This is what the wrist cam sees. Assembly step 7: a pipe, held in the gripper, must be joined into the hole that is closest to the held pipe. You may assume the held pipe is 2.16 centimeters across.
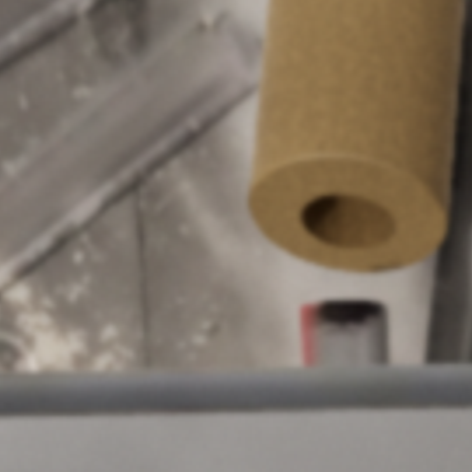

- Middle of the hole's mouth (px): [348, 223]
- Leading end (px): [343, 308]
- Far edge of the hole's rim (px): [346, 248]
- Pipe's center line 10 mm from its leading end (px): [345, 350]
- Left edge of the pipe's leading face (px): [299, 309]
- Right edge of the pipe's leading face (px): [387, 307]
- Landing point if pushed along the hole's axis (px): [350, 227]
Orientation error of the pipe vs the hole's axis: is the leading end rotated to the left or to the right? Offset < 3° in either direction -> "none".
Left
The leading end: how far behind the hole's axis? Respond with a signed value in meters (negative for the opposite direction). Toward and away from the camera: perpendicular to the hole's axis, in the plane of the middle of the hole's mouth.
0.002
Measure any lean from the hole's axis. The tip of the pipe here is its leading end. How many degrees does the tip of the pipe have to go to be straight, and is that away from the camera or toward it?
14°, away from the camera
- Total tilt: 16°
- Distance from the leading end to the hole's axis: 0.002 m
